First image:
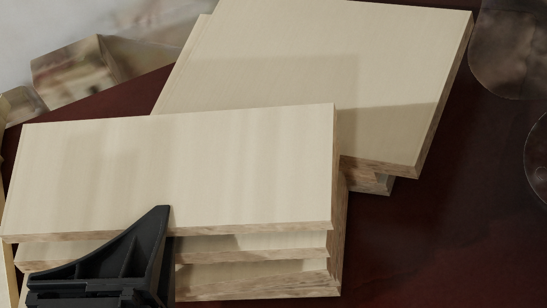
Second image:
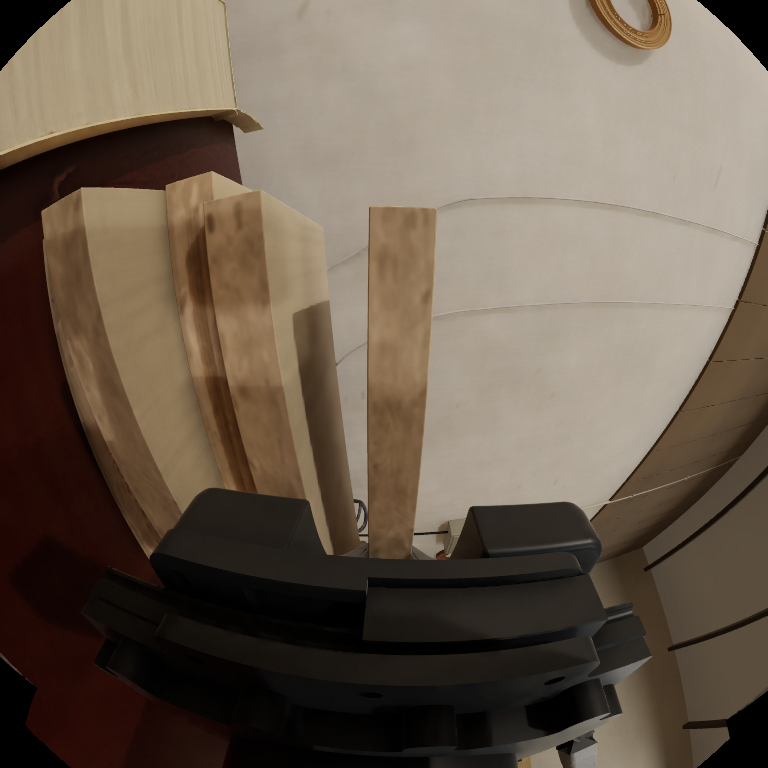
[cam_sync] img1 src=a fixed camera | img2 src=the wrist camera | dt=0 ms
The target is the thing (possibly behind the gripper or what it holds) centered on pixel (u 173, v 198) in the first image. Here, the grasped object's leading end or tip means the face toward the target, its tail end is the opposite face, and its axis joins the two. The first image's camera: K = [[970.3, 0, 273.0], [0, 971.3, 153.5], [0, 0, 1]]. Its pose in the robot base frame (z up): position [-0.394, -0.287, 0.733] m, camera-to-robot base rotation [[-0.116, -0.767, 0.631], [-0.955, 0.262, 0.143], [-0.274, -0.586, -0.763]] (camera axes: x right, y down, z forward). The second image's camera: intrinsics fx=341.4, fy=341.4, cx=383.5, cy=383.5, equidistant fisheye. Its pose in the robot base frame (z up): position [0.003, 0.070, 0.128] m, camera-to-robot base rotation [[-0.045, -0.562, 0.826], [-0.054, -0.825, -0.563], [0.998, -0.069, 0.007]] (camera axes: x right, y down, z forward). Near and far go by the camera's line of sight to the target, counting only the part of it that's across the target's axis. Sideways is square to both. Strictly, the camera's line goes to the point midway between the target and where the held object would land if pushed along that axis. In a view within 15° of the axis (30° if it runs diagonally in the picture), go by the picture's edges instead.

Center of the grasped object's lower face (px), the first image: (171, 178)
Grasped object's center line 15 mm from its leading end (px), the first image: (166, 169)
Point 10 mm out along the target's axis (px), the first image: (169, 192)
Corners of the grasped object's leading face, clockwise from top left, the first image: (30, 133), (337, 113), (334, 229), (6, 243)
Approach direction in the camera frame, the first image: [0.27, 0.59, 0.76]
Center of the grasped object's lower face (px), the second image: (378, 499)
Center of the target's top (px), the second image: (339, 502)
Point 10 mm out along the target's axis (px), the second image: (358, 501)
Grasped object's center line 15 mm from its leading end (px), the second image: (405, 501)
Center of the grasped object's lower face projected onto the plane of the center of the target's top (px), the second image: (342, 501)
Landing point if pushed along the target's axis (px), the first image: (180, 191)

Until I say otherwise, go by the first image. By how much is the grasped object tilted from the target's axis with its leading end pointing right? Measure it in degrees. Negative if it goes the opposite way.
-1

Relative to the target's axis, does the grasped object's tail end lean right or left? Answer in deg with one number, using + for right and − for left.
1

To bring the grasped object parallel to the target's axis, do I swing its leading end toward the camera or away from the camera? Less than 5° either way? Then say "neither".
Toward

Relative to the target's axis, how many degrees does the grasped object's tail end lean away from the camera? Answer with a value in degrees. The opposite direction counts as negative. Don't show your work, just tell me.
-7

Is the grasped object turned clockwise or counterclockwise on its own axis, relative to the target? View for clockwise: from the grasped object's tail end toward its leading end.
Counterclockwise

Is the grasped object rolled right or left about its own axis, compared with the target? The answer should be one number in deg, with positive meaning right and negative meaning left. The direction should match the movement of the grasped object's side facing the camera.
2

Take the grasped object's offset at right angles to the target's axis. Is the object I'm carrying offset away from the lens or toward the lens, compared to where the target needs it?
It's offset away from the lens.

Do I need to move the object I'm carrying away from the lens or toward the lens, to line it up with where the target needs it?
I need to move it toward the lens.
